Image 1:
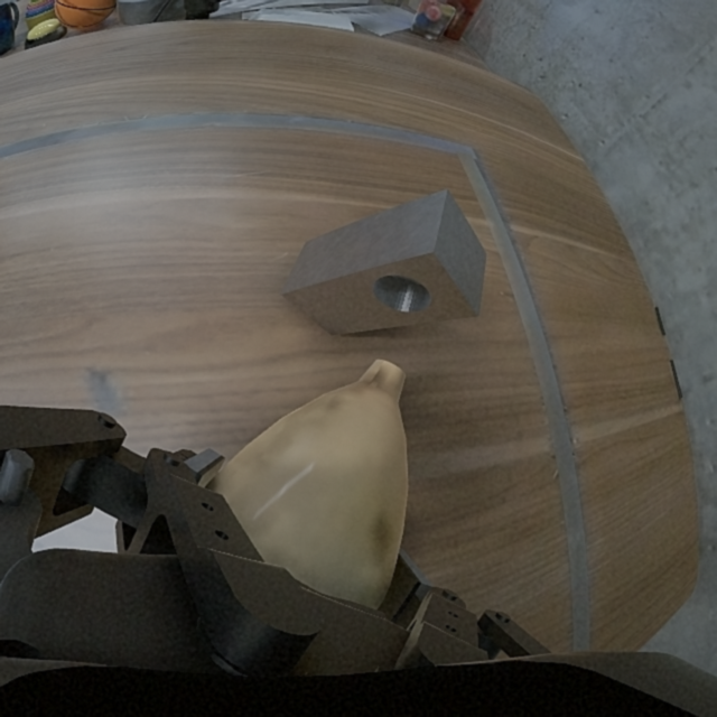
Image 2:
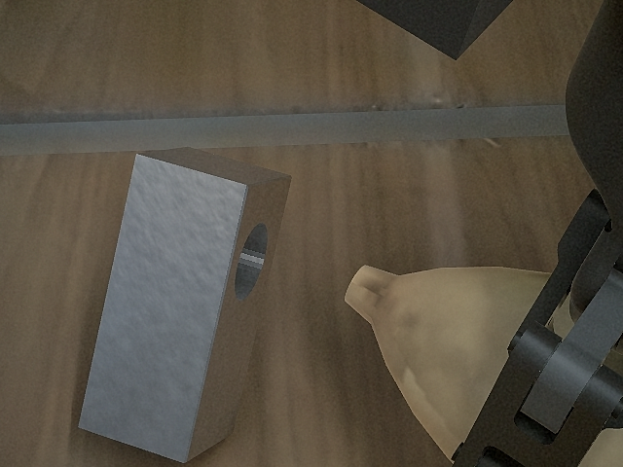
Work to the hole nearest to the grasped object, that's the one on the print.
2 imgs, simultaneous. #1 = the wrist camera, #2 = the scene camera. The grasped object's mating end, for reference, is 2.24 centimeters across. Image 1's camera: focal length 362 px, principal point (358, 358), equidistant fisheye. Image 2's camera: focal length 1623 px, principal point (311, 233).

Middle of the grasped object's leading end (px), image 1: (391, 366)
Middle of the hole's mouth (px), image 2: (251, 261)
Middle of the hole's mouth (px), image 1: (401, 294)
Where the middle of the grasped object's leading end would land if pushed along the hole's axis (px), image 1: (410, 298)
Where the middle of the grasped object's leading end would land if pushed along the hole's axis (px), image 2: (256, 253)
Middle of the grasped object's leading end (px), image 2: (353, 281)
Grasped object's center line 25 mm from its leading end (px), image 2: (427, 324)
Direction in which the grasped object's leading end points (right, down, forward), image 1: [0.47, -0.83, 0.28]
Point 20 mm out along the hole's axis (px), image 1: (389, 338)
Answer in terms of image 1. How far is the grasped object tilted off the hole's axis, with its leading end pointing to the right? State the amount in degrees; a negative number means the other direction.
12
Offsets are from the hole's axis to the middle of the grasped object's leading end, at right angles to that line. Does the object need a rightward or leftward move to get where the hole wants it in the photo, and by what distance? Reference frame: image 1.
Leftward, 3.7 mm
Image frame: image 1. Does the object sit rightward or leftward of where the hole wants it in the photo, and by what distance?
Rightward, 3.7 mm
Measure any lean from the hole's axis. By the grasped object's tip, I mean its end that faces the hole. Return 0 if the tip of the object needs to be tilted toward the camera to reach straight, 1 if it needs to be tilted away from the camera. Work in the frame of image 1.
1
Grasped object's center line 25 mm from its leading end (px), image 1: (358, 428)
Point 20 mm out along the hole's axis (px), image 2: (315, 280)
